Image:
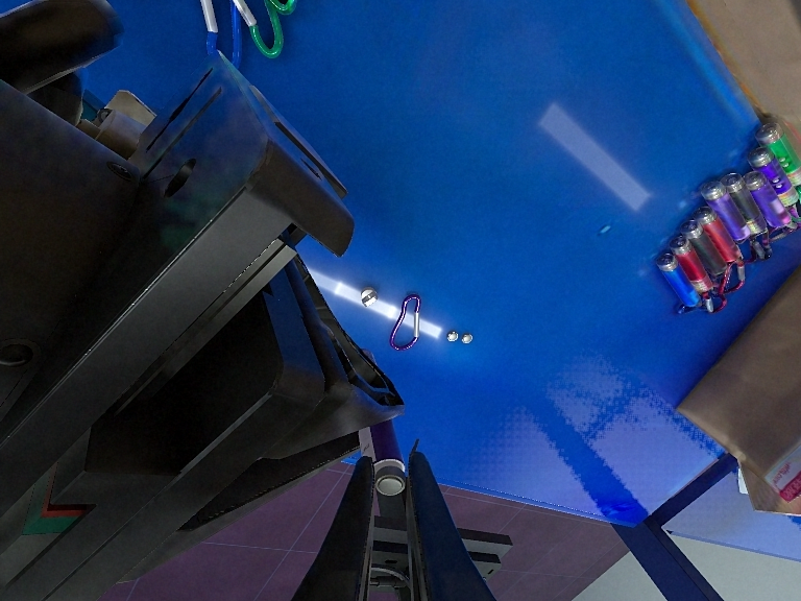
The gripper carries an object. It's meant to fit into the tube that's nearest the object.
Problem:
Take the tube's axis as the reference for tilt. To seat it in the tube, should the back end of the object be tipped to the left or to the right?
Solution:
right
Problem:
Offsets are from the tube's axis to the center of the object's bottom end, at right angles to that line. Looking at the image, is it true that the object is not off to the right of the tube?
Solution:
No
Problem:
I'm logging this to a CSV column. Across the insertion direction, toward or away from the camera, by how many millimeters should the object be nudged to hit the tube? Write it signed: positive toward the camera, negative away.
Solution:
-6
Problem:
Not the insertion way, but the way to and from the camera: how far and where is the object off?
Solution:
6 mm too close to the camera
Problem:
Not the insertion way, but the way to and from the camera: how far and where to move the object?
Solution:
6 mm farther from the camera
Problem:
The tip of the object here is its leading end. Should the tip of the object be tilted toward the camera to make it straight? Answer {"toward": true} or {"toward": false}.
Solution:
{"toward": true}
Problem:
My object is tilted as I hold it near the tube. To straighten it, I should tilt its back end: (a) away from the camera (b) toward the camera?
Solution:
a
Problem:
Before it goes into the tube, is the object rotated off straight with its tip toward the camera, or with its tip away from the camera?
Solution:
It's rotated with its tip away from the camera.
